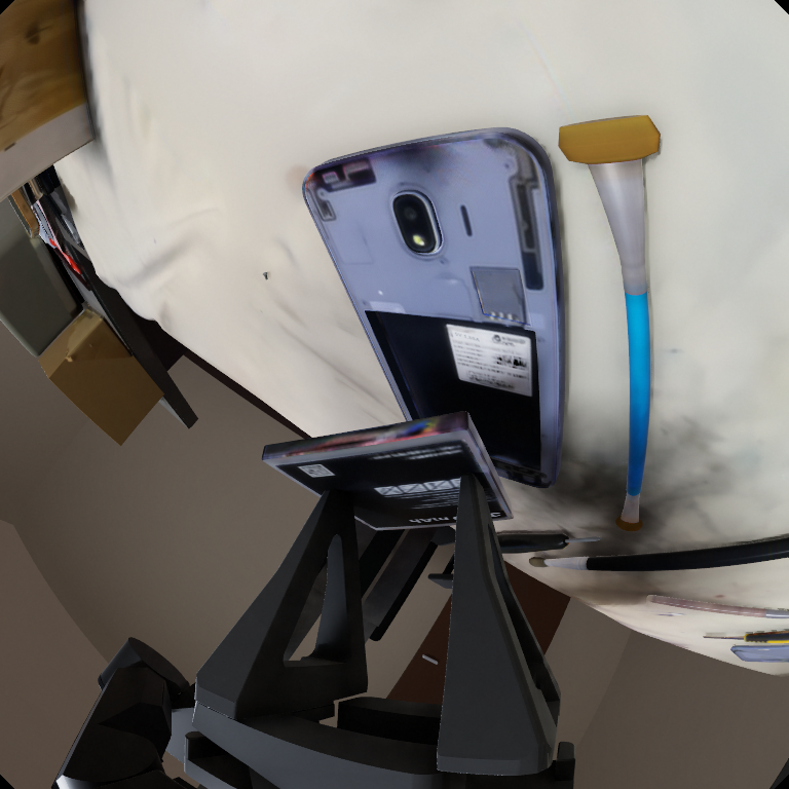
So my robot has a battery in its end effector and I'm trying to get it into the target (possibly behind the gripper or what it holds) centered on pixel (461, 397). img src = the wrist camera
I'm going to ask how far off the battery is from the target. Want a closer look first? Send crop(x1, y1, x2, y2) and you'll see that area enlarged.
crop(230, 180, 660, 610)
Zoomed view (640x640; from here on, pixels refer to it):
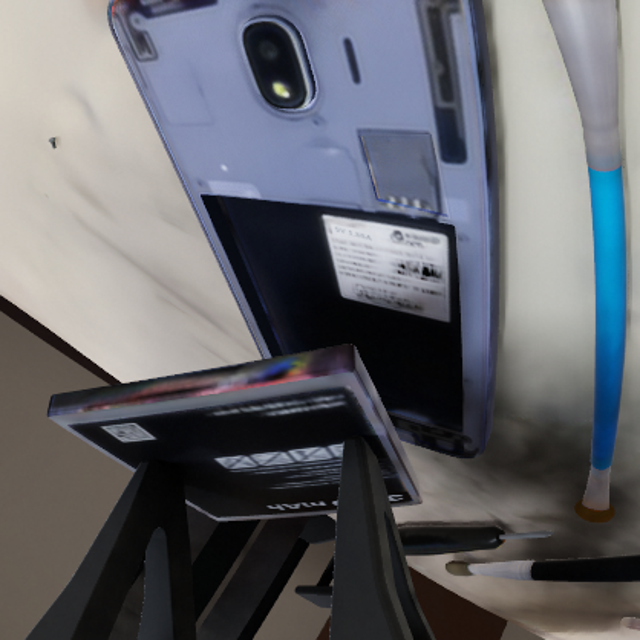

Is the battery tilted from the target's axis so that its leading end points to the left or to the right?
left

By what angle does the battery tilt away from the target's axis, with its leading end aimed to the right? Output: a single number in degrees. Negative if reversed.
-27

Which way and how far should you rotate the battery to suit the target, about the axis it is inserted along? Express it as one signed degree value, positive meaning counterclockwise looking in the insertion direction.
-4°

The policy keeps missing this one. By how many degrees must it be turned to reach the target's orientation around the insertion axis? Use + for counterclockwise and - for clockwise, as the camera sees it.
-4°

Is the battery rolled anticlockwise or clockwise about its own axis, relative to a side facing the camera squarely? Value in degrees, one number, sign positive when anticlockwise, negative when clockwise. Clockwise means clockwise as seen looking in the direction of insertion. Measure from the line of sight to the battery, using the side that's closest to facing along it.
23

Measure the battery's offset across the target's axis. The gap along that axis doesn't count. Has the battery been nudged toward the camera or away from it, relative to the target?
Toward it

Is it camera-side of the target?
Yes.

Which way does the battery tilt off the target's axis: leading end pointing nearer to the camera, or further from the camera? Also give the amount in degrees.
6 deg further

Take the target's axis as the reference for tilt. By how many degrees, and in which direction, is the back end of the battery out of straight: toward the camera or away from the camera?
6°, toward the camera
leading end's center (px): [264, 452]
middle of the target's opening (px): [345, 323]
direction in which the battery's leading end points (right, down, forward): [0.06, -0.82, 0.57]
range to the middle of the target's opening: 15.2 cm
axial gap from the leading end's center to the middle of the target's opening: 43.1 mm
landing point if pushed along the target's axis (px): [345, 319]
